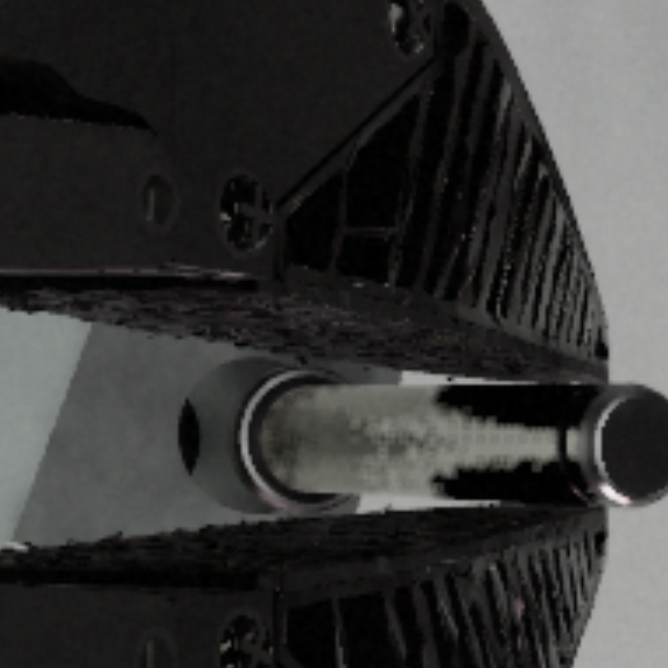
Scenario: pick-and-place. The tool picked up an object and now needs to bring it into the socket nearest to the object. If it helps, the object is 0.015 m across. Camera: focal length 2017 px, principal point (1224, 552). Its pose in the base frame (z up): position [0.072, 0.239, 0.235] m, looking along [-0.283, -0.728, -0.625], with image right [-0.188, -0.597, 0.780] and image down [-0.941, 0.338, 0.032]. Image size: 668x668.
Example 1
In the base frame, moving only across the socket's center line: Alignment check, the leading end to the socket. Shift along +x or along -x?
+x
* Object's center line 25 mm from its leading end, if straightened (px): (430, 438)

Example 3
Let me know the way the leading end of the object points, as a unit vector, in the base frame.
[0.02, 0.01, -1.00]

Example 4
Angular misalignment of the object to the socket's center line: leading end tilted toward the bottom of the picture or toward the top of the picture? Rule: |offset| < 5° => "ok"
ok

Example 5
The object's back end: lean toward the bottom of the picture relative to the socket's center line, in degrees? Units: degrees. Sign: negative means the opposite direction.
+1

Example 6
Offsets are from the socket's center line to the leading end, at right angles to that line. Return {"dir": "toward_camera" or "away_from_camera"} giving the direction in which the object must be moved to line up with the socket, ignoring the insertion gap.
{"dir": "toward_camera"}

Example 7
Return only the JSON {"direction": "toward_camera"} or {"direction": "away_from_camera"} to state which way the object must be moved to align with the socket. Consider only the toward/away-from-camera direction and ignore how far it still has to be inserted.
{"direction": "toward_camera"}
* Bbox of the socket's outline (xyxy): [178, 357, 334, 514]
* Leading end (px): (299, 439)
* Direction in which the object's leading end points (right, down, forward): [-0.79, -0.05, 0.62]

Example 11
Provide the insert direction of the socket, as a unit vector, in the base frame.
[0.00, 0.00, -1.00]
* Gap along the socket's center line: 1 mm

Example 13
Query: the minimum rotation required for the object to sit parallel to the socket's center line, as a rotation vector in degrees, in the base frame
[0, 1, 0]
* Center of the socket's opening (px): (258, 435)

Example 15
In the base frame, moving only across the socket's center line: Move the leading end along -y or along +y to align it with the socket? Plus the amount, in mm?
+y, 3 mm

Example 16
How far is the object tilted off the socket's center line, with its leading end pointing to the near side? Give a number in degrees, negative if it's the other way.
+1
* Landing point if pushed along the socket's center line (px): (295, 439)
